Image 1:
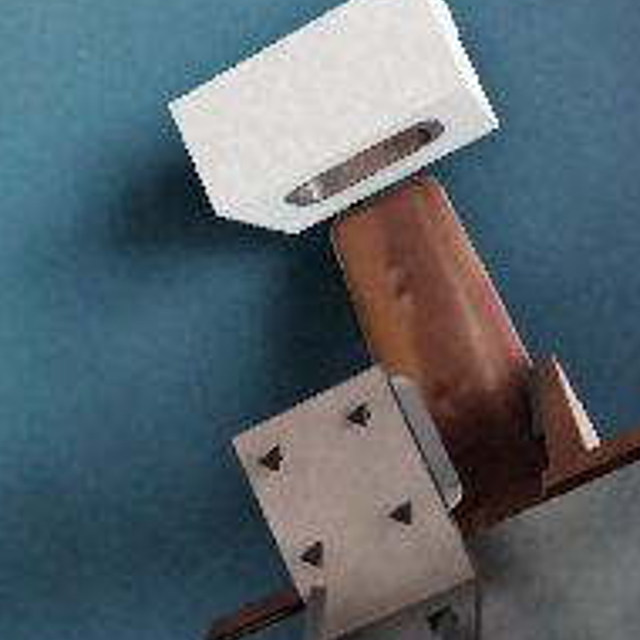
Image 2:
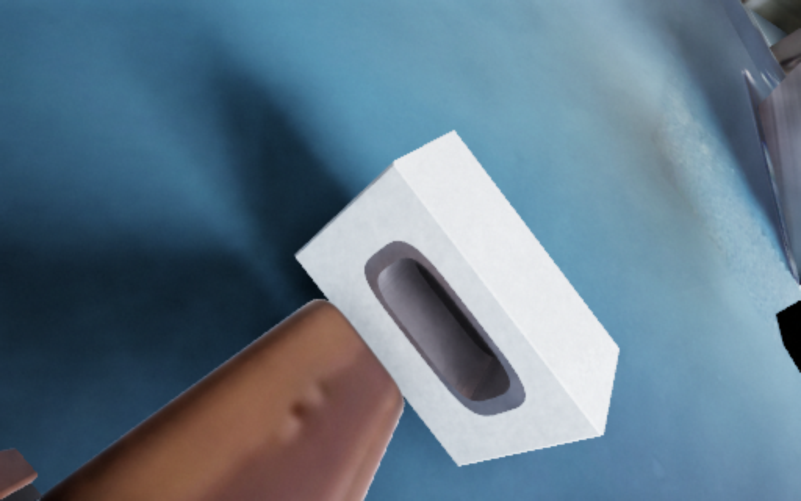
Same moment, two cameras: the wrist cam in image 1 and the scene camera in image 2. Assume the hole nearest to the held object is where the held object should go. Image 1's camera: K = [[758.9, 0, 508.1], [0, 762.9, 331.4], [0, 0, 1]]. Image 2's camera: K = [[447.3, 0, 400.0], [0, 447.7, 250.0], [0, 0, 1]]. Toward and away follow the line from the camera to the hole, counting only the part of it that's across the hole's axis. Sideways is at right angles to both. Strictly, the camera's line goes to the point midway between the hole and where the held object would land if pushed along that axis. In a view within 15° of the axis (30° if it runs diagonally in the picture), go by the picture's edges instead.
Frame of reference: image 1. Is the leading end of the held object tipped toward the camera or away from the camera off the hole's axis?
away
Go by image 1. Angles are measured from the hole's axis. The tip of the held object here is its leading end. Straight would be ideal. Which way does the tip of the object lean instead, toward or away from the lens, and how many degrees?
Away from the lens, 11.6°
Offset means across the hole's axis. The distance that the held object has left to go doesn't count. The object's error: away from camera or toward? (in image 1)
Away from the camera.
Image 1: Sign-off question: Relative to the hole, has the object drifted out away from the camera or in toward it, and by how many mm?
Out away from the camera, 25.5 mm
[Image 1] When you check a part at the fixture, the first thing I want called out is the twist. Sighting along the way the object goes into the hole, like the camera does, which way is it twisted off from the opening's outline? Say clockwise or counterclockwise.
clockwise
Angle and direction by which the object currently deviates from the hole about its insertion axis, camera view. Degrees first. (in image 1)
2.1° clockwise
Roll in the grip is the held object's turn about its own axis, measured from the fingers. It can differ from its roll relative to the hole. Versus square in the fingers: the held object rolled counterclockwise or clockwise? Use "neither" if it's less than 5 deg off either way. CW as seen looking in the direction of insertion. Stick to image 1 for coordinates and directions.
neither
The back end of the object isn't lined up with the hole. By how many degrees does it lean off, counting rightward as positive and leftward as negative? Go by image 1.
-1.5°
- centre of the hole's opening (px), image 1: (365, 165)
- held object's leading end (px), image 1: (382, 200)
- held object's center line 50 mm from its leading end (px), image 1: (445, 351)
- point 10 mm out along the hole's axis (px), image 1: (380, 199)
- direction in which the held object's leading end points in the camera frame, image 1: [-0.39, -0.88, 0.26]
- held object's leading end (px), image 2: (355, 353)
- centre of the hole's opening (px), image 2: (441, 332)
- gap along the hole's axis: 3.2 mm
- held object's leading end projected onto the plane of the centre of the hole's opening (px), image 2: (362, 346)
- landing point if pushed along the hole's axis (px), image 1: (377, 191)
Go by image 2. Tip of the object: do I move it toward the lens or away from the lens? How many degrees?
Toward the lens, 10.9°
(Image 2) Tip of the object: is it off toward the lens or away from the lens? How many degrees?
Away from the lens, 10.9°
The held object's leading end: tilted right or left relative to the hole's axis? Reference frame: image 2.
left
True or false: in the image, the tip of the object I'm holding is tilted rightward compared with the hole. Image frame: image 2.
False
